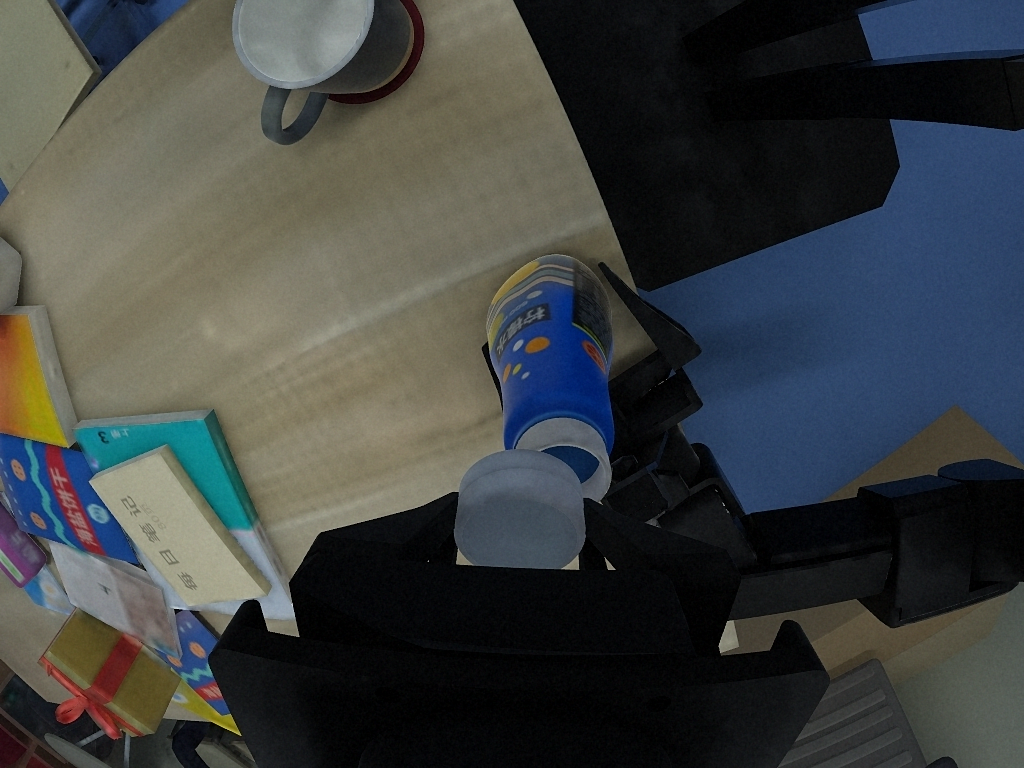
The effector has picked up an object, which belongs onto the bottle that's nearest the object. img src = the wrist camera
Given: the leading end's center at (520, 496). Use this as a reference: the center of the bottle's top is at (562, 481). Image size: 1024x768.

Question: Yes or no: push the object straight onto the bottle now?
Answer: No. Tilt the object's back end 5 degrees nearer to the camera, pivoting on its leading end. Move the object 0.0145 m to the right and 0.0028 m further from the camera. Then guide it straight on.
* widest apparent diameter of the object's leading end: 123 px
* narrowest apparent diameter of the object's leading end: 89 px
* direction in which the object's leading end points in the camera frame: [0.03, -0.51, 0.86]
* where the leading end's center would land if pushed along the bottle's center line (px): (521, 476)
